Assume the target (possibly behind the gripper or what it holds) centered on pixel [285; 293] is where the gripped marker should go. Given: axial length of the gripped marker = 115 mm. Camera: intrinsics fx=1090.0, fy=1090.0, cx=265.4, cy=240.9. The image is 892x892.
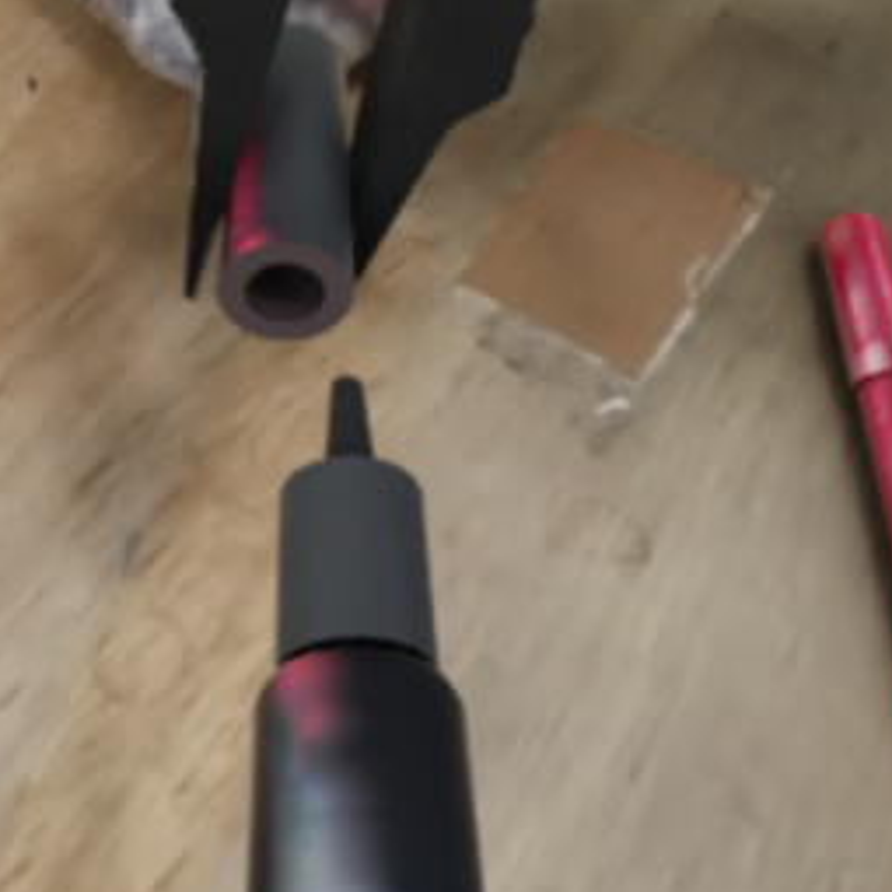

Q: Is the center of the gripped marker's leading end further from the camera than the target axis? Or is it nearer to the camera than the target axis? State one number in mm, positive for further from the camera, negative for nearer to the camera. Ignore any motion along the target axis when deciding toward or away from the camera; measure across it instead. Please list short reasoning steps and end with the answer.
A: Leading end at (346, 384), target at (285, 293)
Gap along the axis ≈ 22.5 mm
Pushed straight in, it lands at (341, 221)
Its miss has a component of 71.6 px nearer to the camera
Scale that way ≈ 6.88 px/mm
Offset = 71.6 / 6.88 = 10.4 mm
So: -10.4
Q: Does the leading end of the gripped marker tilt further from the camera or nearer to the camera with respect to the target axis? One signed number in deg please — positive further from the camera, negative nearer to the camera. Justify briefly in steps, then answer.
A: If it were straight, the gripped marker would be seen about 49° from end-on
It's seen about 49° from end-on
Its back end leans 49 - 49 = 0°
So: 0
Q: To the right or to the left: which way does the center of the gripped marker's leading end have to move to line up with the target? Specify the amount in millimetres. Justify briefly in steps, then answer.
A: Leading end at (346, 384), target at (285, 293)
Gap along the axis ≈ 22.5 mm
Pushed straight in, it lands at (341, 221)
Its miss has a component of 56.4 px to the right
Scale that way ≈ 9.27 px/mm
Offset = 56.4 / 9.27 = 6.1 mm
So: 6.1 mm left
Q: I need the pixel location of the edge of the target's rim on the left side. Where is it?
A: (244, 293)
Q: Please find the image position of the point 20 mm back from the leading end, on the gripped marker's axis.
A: (353, 585)
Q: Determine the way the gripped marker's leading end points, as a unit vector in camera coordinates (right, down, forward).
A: [0.03, -0.66, 0.75]
